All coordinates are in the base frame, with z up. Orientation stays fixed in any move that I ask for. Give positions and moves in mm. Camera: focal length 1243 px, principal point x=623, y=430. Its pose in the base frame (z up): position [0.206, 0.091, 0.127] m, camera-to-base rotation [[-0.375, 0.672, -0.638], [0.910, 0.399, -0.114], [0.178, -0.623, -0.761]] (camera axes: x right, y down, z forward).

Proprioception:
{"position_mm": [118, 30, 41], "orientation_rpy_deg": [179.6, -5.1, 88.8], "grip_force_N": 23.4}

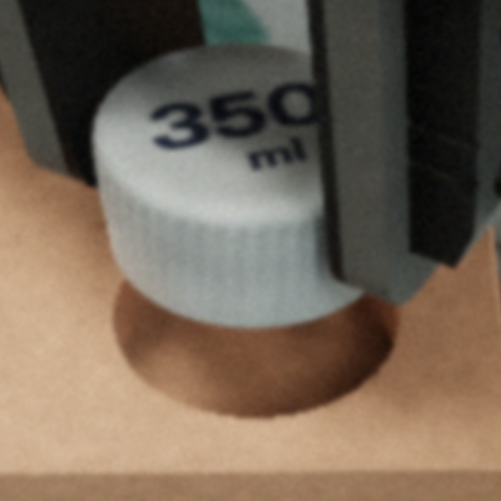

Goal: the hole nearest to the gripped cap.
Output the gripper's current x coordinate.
118
